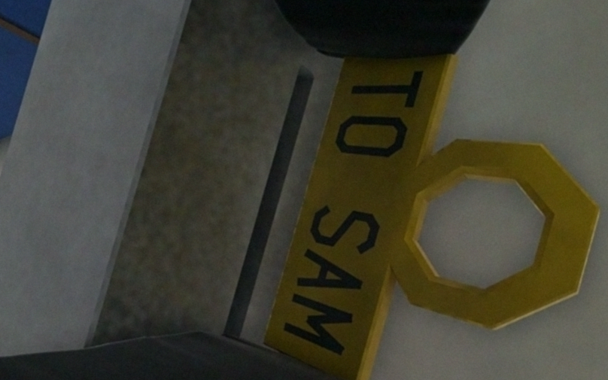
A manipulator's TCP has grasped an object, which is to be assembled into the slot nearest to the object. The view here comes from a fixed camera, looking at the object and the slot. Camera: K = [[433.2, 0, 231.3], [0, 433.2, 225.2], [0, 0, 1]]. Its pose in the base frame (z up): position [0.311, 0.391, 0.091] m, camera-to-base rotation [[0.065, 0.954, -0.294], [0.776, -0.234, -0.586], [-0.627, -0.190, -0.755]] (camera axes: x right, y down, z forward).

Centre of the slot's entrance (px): (268, 206)
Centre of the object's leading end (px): (308, 199)
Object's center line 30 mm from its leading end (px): (515, 238)
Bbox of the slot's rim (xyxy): [220, 62, 314, 344]
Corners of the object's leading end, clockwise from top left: (343, 54), (353, 65), (275, 341), (261, 341)
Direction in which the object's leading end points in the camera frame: [-0.73, -0.20, 0.66]
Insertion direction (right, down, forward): [-0.73, -0.20, 0.66]
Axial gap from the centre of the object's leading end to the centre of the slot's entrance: 7.5 mm
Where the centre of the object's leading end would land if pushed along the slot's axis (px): (273, 193)
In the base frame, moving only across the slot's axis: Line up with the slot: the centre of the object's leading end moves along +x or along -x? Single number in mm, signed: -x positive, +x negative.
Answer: -2.3
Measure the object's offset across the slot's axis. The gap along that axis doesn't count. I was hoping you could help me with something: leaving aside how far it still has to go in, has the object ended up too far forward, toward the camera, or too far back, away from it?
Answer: back
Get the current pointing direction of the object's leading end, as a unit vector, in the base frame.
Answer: [-0.43, -0.90, 0.00]
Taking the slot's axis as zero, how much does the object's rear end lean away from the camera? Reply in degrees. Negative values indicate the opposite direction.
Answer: 0
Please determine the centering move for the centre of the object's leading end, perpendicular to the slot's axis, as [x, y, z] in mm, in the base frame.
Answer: [2.3, -1.1, 0.3]
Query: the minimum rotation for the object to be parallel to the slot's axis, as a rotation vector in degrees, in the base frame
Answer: [0, 0, 0]
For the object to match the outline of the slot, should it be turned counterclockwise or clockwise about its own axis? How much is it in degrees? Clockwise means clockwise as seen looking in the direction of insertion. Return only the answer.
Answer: 0°
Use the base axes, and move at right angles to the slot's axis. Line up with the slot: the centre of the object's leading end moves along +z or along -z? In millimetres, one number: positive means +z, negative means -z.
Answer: 0.3
